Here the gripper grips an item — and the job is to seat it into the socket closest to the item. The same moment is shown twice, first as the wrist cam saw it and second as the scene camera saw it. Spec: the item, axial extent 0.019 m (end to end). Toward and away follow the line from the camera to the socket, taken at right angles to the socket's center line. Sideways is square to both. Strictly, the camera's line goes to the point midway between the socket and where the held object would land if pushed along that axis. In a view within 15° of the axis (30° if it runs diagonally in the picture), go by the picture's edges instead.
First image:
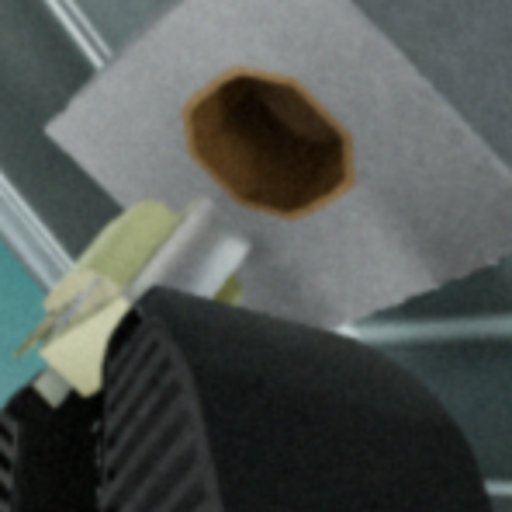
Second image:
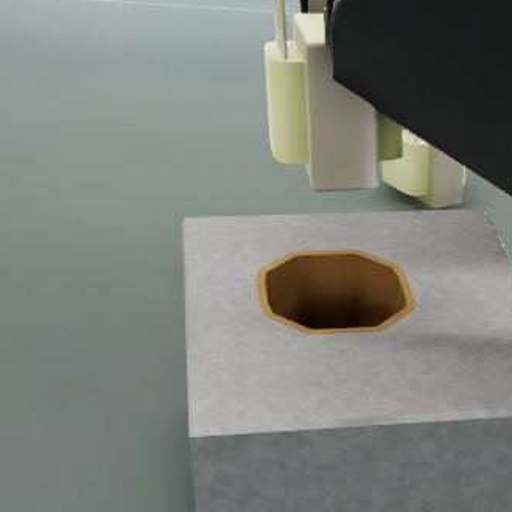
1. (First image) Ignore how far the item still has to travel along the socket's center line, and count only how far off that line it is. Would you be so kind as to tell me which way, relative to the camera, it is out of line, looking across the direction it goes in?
Away from the camera

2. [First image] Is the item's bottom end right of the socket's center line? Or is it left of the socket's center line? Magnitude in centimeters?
0.0 cm

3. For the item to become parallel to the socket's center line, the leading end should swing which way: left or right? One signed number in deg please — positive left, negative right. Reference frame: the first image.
0

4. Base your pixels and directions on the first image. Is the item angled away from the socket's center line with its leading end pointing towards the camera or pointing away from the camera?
away

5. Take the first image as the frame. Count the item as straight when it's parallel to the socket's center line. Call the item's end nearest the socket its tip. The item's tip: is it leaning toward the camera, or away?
away
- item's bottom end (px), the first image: (182, 249)
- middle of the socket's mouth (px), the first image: (265, 146)
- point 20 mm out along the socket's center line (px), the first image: (157, 282)
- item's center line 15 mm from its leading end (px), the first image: (98, 355)
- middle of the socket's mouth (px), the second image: (334, 289)
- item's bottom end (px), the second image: (336, 169)
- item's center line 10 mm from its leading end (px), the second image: (333, 73)
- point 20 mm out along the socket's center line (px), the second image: (332, 114)
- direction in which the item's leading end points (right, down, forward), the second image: [-0.02, 0.88, 0.48]
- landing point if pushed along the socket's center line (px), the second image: (338, 295)
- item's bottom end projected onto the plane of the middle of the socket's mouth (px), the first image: (259, 152)

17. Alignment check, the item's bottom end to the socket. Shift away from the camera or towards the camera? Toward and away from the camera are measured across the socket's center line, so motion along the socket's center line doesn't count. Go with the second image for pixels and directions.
away
